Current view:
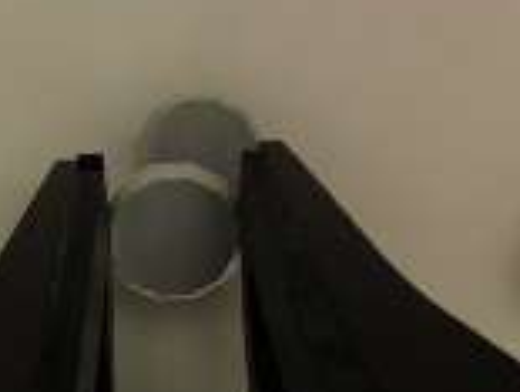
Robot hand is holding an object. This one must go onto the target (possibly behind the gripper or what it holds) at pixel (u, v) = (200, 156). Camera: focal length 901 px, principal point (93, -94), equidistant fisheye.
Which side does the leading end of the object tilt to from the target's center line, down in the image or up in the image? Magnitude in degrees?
Up, 8 degrees
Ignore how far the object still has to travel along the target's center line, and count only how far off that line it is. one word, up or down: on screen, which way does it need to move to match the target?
up
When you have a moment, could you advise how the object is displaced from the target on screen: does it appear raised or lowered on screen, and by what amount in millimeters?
Lowered, 7.9 mm
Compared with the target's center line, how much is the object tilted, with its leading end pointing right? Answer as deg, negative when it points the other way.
-1
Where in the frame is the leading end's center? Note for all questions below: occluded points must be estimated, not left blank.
(173, 227)
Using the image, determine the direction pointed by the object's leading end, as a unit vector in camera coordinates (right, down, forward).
[0.06, 0.07, 1.00]
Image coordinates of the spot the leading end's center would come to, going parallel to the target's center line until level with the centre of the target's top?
(172, 219)
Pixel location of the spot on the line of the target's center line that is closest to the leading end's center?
(203, 160)
